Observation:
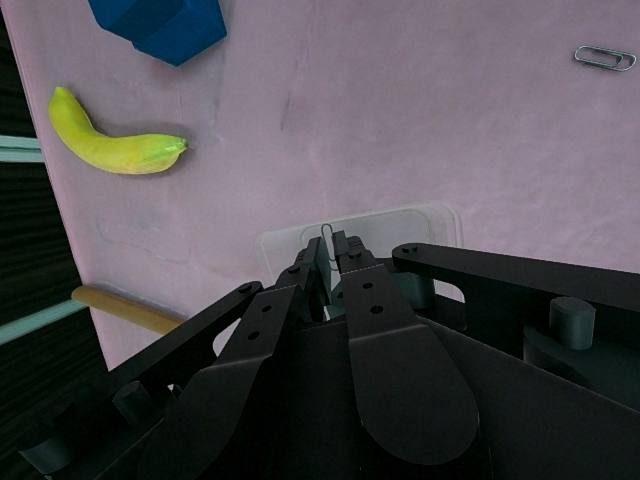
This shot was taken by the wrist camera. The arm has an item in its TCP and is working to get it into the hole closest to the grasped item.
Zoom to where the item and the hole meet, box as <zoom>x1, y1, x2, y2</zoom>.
<zoom>270, 200, 380, 310</zoom>
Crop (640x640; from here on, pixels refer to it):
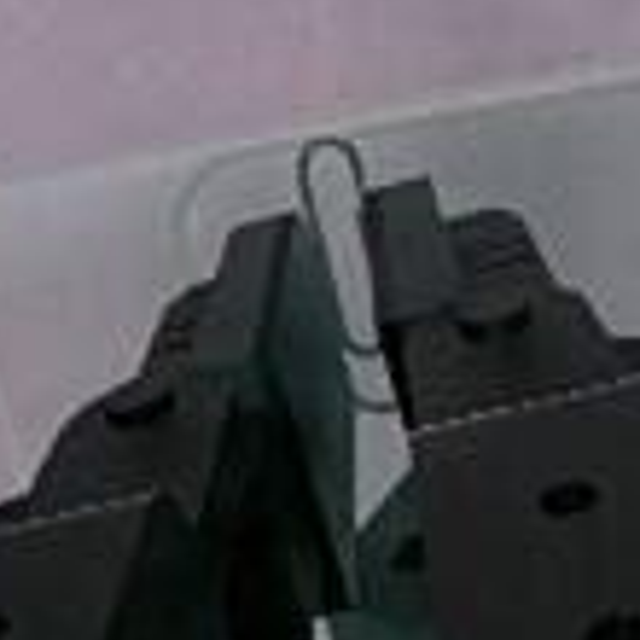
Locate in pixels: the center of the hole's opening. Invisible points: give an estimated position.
[455, 546]
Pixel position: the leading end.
[387, 414]
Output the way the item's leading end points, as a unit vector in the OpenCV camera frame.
[0.25, 0.97, -0.01]
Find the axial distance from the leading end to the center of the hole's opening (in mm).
16.5 mm
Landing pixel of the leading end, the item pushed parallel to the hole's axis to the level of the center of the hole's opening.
[437, 559]
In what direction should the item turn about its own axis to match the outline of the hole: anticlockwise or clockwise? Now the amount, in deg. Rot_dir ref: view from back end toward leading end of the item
Unclear from this view: somewhere between 10° clockwise and 24° anticlockwise. A closer look or another angle would help.
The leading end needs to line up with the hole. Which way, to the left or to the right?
Right
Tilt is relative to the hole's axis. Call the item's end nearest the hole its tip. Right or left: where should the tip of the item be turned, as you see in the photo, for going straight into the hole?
right
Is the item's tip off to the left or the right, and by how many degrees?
The left, 5°
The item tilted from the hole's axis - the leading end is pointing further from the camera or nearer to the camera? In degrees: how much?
Nearer, 12°
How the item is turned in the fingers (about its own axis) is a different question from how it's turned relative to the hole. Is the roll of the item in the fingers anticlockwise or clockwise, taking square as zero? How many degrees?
Unclear from this view: probably between 20° clockwise and 15° anticlockwise. I'd look again from closer, or from another side.
